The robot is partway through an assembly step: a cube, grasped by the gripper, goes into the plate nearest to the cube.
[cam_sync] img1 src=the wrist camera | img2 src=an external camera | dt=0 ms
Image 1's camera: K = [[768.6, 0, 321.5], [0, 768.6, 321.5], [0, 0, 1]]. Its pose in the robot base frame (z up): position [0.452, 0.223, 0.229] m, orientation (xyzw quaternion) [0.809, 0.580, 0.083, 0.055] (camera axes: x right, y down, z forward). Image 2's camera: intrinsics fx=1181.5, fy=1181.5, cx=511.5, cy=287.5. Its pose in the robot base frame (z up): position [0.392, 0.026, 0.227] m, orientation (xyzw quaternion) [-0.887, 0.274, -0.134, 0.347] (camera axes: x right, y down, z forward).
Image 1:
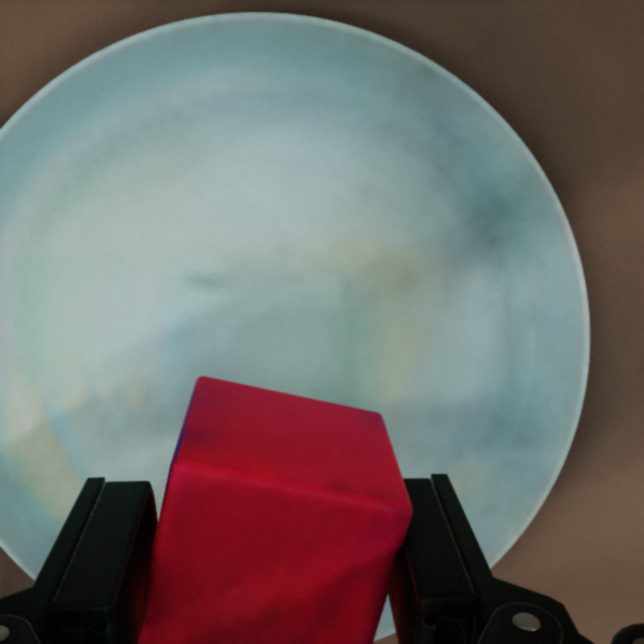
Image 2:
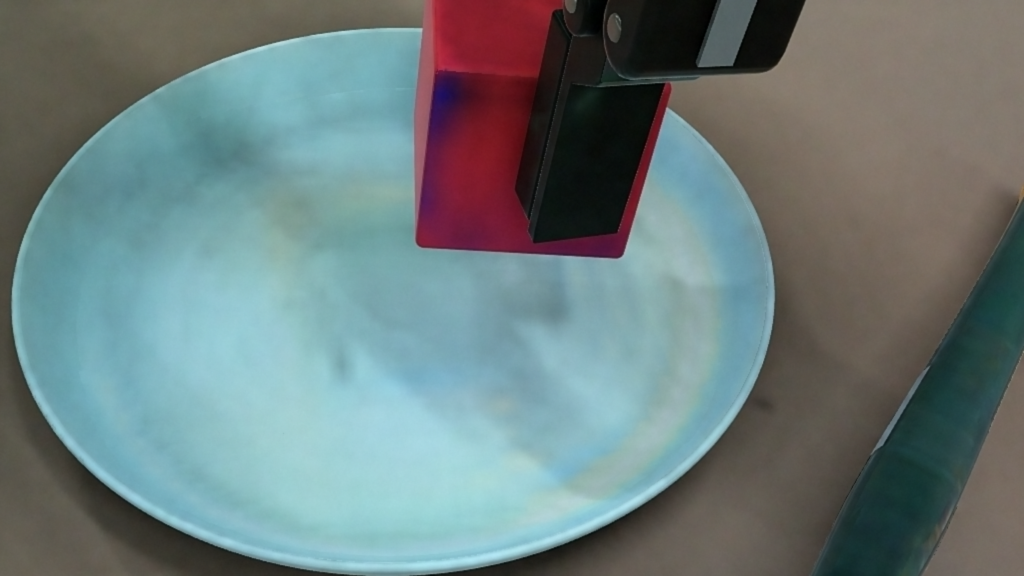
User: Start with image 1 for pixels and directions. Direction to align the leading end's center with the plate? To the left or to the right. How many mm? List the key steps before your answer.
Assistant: Leading end at (271, 475), plate at (266, 363)
Gap along the axis ≈ 11.0 mm
Pushed straight in, it lands at (271, 461)
Its miss has a component of 3.6 px to the right
Scale that way ≈ 3.6 px/mm
Offset = 3.6 / 3.6 = 1.0 mm
Answer: 1.0 mm left
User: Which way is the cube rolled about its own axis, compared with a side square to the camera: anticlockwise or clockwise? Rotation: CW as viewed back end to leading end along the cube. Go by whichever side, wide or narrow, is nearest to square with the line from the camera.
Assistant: Clockwise
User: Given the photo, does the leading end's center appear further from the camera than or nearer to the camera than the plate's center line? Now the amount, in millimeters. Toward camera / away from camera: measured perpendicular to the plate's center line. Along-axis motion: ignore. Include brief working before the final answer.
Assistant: Image 1: leading end at (271, 475), plate at (266, 363)
Image 2: leading end at (513, 185), plate at (402, 240)
Let g be the gap along the axis, d the offset away from image 1's camera, and s the offset to the right in image 1
s ≈ 1.0 mm
In image 1 it looks 30.1 mm out along the axis: 0.24 g + 0.97 d - 0.01 s = 30.1
In image 2 it looks 12.8 mm out along the axis: 0.72 g + 0.15 d + 0.68 s = 12.8
Solving: g = 10.9 mm, d = 28.3 mm
Answer: 28.3 mm further
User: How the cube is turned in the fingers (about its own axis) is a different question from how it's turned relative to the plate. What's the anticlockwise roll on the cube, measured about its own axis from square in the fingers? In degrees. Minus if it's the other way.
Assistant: -13
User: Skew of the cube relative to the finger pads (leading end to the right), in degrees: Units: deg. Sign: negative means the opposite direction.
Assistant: 0
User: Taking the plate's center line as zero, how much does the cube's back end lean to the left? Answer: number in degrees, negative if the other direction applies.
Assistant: +1
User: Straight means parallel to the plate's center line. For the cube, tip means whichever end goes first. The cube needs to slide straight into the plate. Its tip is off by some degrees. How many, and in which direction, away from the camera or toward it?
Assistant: 5 degrees, toward the camera.
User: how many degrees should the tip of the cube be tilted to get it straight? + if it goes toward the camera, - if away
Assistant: -5°
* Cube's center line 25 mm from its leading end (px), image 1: (270, 525)
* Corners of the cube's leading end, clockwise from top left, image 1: (197, 372), (383, 411), (338, 570), (162, 538)
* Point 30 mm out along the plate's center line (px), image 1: (266, 393)
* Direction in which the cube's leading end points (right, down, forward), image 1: [-0.05, -0.27, 0.96]
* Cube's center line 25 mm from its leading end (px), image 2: (528, 104)
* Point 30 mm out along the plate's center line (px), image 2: (400, 145)
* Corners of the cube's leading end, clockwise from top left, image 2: (413, 116), (599, 129), (623, 262), (414, 251)
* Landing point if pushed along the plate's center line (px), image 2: (511, 218)
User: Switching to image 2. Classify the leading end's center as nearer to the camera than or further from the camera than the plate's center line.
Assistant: Further
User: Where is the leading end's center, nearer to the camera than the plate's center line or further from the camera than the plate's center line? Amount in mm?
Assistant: 8.7 mm further
